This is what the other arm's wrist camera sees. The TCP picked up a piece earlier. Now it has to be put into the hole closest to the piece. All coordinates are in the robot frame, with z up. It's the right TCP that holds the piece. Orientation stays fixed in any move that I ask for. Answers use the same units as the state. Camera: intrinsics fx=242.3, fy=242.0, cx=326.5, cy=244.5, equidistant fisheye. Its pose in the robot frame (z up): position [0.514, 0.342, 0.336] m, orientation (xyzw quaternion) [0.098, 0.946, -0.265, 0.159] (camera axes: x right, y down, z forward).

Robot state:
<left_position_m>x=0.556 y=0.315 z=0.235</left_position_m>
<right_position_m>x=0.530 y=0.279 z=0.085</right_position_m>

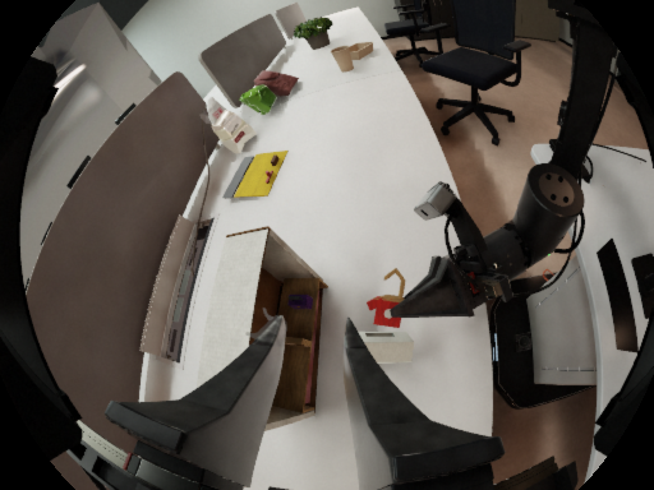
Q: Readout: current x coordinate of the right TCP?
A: 0.530
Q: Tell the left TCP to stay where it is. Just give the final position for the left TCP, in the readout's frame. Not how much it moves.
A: x=0.556 y=0.315 z=0.235
